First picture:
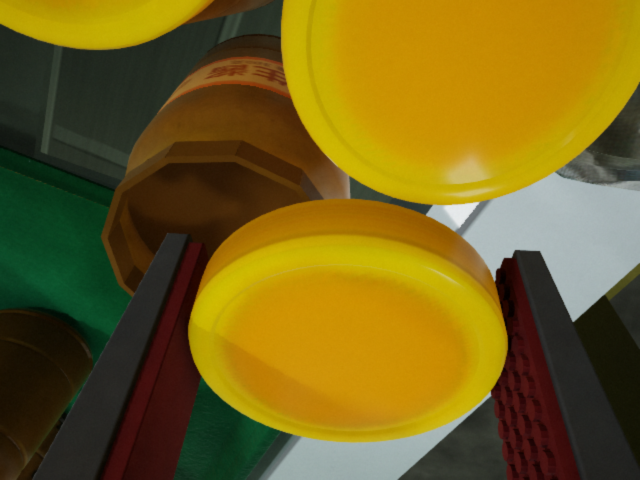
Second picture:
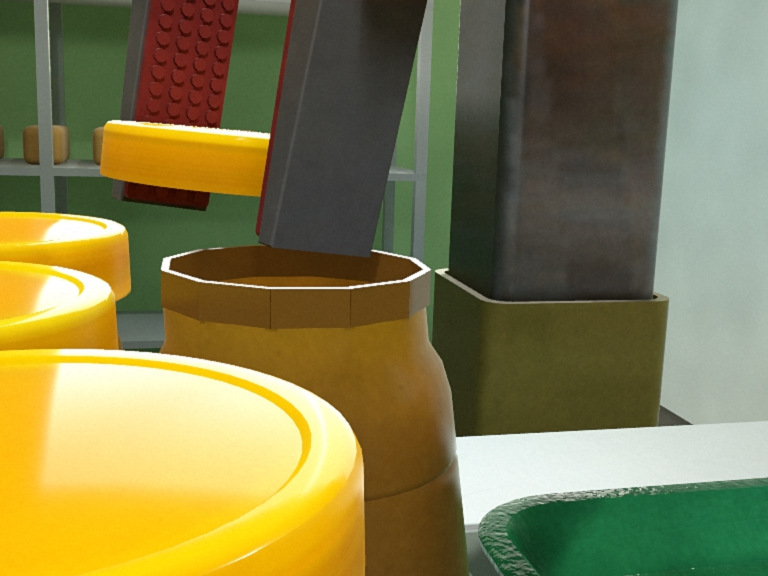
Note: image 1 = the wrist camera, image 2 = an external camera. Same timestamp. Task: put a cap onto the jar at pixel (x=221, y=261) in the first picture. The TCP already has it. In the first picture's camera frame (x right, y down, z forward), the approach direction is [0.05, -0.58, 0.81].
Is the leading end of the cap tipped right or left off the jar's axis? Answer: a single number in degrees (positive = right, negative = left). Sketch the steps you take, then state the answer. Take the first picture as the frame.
Leading end at (345, 319)
10 mm back along its center line: (344, 360)
If it were straight, that would be at (345, 358)
The difference has a component of 0.7 px left
At about 5.36 px/mm, that's 0.7 / 5.36 = 0.1 mm
Its back end leans asin(0.1 / 10) = 1° that way, so its leading end points right
=> 1
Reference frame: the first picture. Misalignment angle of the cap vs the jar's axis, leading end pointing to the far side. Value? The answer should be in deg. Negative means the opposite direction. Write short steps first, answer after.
Leading end at (345, 319)
10 mm back along its center line: (344, 360)
If it were straight, that would be at (345, 358)
The difference has a component of 2.5 px to the far side
At about 3.69 px/mm, that's 2.5 / 3.69 = 0.7 mm
Its back end leans asin(0.7 / 10) = 4° that way, so its leading end points to the near side
=> -4
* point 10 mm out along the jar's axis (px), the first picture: (211, 291)
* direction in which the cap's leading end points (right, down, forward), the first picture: [0.07, -0.63, 0.77]
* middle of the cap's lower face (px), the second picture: (241, 184)
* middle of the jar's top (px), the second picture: (296, 263)
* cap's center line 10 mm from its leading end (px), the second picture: (244, 137)
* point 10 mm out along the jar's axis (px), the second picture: (296, 212)
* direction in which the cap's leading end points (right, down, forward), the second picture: [-0.10, 0.98, 0.16]
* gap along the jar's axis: 13.2 mm
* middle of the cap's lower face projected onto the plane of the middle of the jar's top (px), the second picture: (241, 244)
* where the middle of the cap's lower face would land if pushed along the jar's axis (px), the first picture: (345, 277)
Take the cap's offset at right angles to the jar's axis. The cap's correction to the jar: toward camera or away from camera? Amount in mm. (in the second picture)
Toward camera, 25.4 mm.
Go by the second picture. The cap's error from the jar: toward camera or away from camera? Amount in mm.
Away from camera, 25.4 mm.
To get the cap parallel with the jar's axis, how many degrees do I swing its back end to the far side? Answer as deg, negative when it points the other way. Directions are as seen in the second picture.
-1
